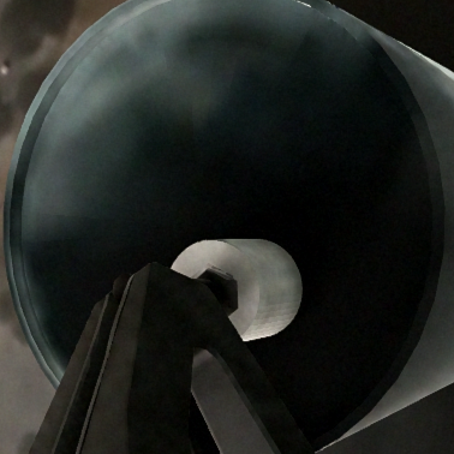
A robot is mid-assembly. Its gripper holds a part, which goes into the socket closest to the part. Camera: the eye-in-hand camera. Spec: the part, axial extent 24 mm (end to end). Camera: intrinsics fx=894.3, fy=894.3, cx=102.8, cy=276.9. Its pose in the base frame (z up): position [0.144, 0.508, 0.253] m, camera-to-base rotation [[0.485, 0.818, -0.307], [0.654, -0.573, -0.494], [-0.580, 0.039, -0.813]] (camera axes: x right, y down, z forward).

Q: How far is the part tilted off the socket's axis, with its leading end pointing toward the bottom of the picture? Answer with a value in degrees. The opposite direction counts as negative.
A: 6

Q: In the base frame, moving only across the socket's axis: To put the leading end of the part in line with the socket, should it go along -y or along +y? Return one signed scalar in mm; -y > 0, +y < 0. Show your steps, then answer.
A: Move toward the bottom of the picture ≈ -0.7 mm, along [0.88, -0.48, 0.00]
Move to the far side ≈ 2.7 mm, along [-0.48, -0.88, 0.00]
y: -0.7 × -0.48 + 2.7 × -0.88 = -2.0 mm
=> 2.0

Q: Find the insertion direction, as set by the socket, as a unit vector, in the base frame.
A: [0.00, 0.00, -1.00]

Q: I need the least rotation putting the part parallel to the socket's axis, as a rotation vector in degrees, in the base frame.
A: [-6, 10, 0]

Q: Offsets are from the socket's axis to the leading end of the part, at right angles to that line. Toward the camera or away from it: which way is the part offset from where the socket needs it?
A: Toward

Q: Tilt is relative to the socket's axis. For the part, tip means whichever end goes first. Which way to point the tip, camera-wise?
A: Away from the camera.

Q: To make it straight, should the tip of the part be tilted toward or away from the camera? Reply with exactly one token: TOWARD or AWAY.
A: AWAY

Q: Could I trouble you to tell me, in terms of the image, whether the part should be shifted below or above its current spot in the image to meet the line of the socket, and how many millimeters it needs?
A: Above, 0.7 mm

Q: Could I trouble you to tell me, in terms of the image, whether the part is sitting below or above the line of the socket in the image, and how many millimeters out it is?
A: Below, 0.7 mm

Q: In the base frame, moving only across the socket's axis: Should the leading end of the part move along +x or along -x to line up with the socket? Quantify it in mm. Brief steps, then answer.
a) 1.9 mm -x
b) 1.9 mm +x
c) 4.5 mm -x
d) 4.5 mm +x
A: Move toward the bottom of the picture ≈ -0.7 mm, along [0.88, -0.48, 0.00]
Move to the far side ≈ 2.7 mm, along [-0.48, -0.88, 0.00]
x: -0.7 × 0.88 + 2.7 × -0.48 = -1.9 mm
=> a
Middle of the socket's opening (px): (211, 293)
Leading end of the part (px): (221, 296)
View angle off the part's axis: 38 degrees
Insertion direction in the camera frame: [0.58, -0.04, 0.81]
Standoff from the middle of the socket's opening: 1.7 mm
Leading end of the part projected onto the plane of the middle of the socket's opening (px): (225, 295)
